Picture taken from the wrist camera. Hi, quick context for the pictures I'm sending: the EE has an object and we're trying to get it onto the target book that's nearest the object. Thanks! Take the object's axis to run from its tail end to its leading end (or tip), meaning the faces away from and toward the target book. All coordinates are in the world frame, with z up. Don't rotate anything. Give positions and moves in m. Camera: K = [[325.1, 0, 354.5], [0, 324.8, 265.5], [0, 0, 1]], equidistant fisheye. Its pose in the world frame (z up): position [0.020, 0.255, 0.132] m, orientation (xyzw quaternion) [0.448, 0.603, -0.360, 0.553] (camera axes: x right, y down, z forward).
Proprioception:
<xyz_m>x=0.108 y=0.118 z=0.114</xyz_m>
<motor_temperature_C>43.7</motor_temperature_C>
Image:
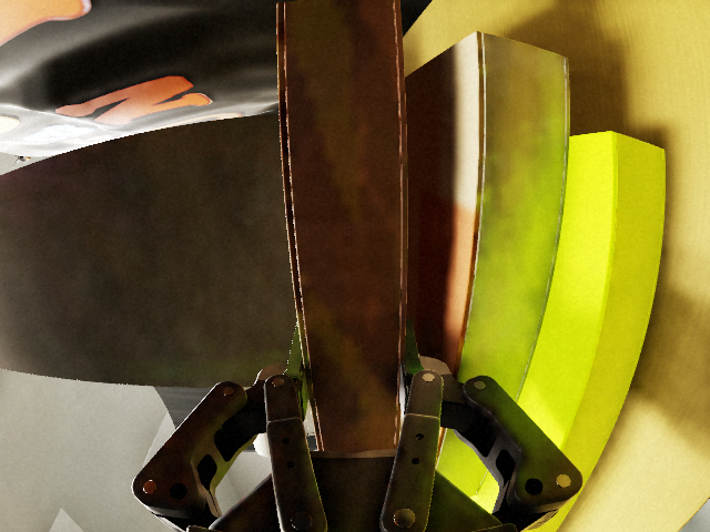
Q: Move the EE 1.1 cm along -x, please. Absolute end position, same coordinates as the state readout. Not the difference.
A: x=0.097 y=0.118 z=0.114
